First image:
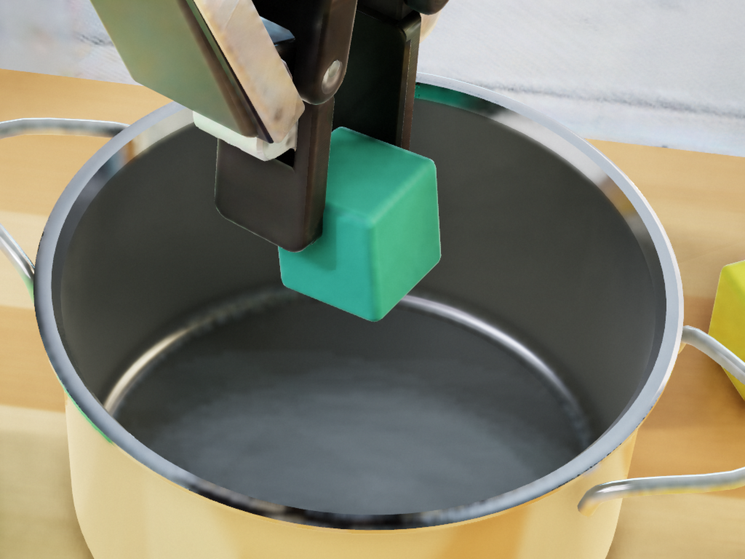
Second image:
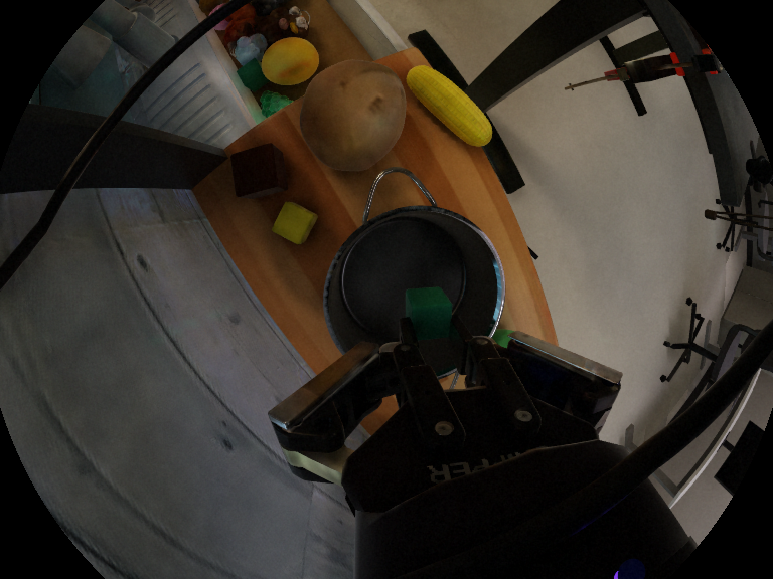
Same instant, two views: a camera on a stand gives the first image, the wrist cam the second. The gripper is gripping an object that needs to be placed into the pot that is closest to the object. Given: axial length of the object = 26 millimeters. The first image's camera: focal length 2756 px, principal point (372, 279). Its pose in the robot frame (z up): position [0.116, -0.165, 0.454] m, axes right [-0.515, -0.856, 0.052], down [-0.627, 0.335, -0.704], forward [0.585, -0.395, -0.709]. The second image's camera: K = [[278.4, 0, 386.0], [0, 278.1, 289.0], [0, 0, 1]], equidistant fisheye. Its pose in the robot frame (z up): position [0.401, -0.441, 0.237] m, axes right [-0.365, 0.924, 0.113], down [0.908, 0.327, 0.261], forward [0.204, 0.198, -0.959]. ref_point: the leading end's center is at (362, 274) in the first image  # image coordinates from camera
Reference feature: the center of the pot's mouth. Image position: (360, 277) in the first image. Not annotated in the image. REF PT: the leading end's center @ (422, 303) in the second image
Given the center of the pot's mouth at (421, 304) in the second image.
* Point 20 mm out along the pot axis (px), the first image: (365, 205)
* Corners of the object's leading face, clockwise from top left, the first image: (278, 288), (347, 223), (444, 261), (377, 328)
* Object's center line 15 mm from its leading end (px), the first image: (357, 215)
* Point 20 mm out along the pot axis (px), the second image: (428, 314)
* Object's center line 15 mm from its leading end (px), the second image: (428, 314)
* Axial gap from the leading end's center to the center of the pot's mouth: 1.9 mm
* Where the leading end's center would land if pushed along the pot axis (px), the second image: (422, 302)
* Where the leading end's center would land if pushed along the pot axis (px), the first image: (361, 281)
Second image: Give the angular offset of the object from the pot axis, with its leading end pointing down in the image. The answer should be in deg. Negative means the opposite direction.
-8
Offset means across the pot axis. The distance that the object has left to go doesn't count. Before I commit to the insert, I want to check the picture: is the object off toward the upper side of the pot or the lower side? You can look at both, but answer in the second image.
It's off toward the upper side in the picture.
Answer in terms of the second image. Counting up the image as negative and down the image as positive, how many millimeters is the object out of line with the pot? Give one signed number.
-0.9 mm
